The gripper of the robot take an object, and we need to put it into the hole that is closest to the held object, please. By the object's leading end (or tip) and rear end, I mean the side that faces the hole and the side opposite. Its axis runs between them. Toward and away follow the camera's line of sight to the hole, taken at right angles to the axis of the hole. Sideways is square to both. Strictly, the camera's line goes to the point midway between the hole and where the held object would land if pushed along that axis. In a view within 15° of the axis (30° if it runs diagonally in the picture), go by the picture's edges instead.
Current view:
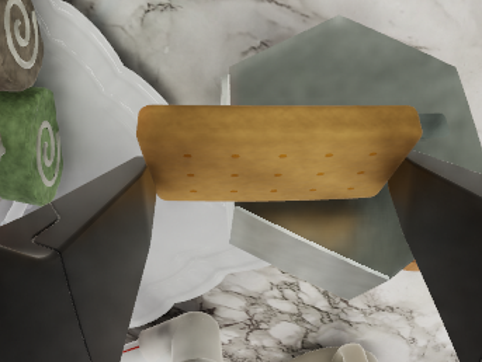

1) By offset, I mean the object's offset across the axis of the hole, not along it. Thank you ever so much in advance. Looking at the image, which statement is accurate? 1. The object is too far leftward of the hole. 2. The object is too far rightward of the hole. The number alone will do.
1
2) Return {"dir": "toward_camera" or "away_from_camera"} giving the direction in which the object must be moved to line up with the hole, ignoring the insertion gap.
{"dir": "away_from_camera"}
